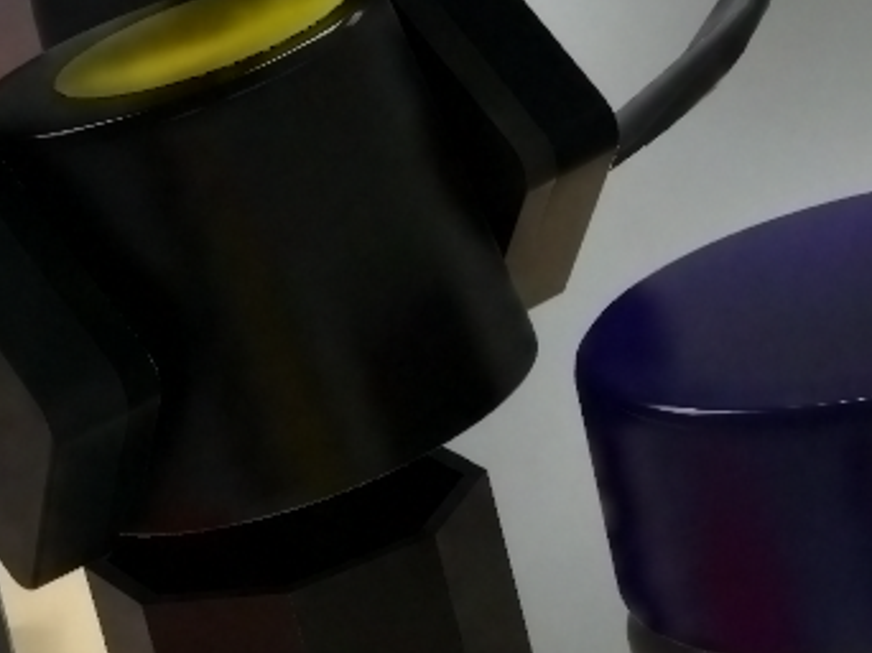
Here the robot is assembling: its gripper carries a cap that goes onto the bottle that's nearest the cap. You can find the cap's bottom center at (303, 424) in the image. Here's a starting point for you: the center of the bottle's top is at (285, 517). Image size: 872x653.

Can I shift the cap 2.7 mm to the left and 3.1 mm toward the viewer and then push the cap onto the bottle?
No. Swing the cap's top 5 degrees to the right, pivoting on its bottom. Then make that move, and push it straight on.
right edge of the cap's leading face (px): (538, 341)
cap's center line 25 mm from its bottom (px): (172, 66)
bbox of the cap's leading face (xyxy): [68, 316, 540, 538]
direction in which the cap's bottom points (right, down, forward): [0.30, 0.88, 0.36]
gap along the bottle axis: 4.7 mm
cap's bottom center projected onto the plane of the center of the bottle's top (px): (321, 490)
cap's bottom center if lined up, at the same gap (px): (267, 450)
